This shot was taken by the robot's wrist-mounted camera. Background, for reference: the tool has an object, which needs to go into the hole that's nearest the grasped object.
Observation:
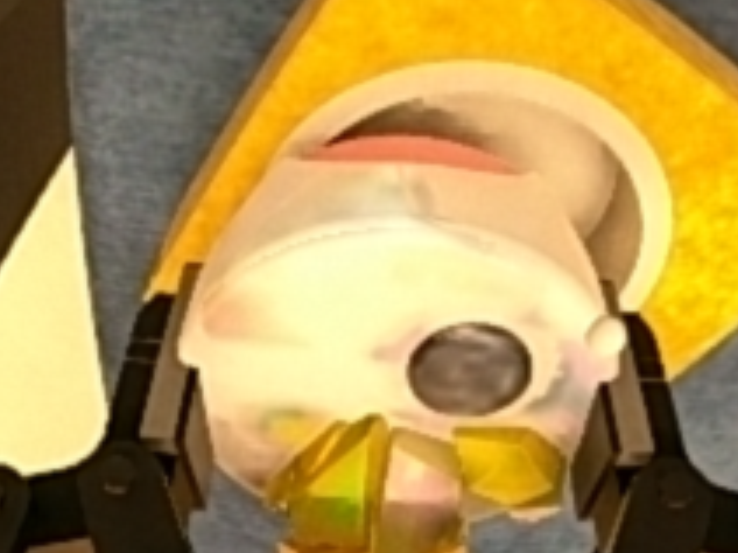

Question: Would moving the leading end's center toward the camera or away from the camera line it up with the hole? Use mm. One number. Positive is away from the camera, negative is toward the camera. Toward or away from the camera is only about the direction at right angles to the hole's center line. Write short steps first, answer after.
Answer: Leading end at (397,293), hole at (463,251)
Gap along the axis ≈ 12.7 mm
Pushed straight in, it lands at (399,248)
Its miss has a component of 4.3 px toward the camera
Scale that way ≈ 3.85 px/mm
Offset = 4.3 / 3.85 = 1.1 mm
Answer: 1.1

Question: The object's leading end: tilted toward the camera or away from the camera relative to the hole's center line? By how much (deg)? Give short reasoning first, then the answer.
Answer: Leading end at (397,293)
30 mm back along its center line: (397,416)
If it were straight, that would be at (393,425)
The difference has a component of 7.8 px toward the camera
At about 3.8 px/mm, that's 7.8 / 3.8 = 2.1 mm
Its back end leans asin(2.1 / 30) = 4° that way, so its leading end points away from the camera
Answer: 4° away

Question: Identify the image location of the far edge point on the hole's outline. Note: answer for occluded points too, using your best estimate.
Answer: (460,370)
